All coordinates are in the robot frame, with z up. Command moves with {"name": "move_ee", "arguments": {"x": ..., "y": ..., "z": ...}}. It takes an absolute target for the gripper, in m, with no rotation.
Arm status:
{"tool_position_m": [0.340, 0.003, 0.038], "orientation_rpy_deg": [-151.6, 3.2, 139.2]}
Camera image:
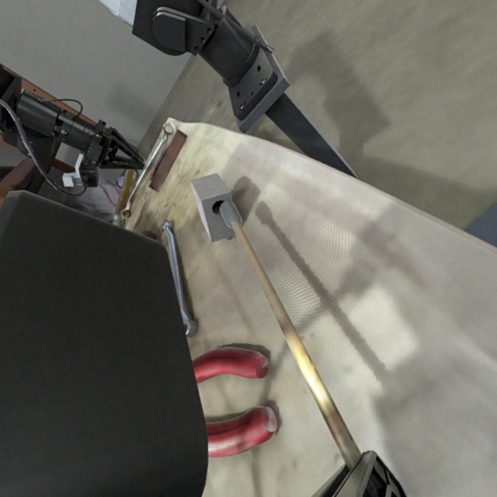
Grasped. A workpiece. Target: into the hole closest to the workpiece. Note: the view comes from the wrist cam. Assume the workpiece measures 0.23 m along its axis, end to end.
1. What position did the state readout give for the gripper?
[0.340, 0.003, 0.038]

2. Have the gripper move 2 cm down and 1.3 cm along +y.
{"name": "move_ee", "arguments": {"x": 0.340, "y": 0.016, "z": 0.018}}
